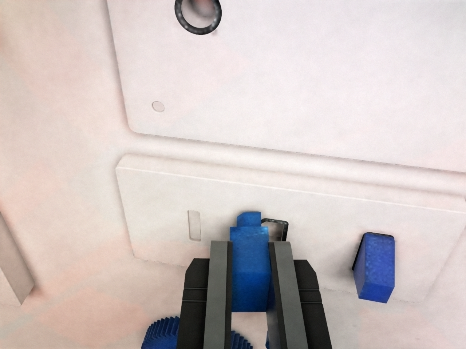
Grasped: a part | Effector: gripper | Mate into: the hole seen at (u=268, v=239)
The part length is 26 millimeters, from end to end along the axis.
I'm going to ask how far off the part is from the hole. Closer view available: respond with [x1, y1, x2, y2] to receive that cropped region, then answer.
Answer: [140, 130, 320, 310]
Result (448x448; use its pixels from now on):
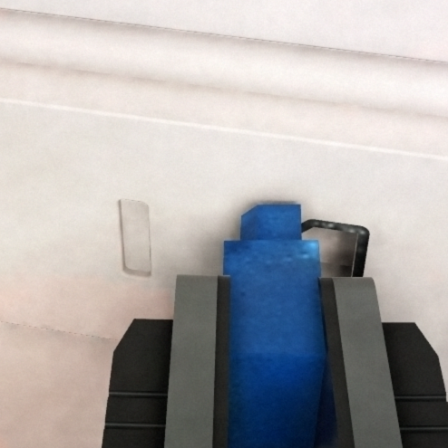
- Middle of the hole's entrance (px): (319, 271)
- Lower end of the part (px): (268, 245)
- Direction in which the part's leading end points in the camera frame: [0.00, -0.65, 0.76]
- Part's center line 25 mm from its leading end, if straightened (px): (238, 394)
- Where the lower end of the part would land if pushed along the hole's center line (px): (271, 232)
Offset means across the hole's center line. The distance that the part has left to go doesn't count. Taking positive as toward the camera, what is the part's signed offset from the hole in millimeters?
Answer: +6.5 mm
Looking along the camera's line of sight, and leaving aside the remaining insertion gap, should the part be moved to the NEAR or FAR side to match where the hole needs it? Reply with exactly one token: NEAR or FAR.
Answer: FAR
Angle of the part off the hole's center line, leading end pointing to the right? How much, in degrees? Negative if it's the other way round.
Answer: -10
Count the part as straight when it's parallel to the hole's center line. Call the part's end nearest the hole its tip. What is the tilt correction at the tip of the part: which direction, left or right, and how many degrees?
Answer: Right, 10°
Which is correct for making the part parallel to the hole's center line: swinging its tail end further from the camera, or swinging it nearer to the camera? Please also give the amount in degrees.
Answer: Further, 1°
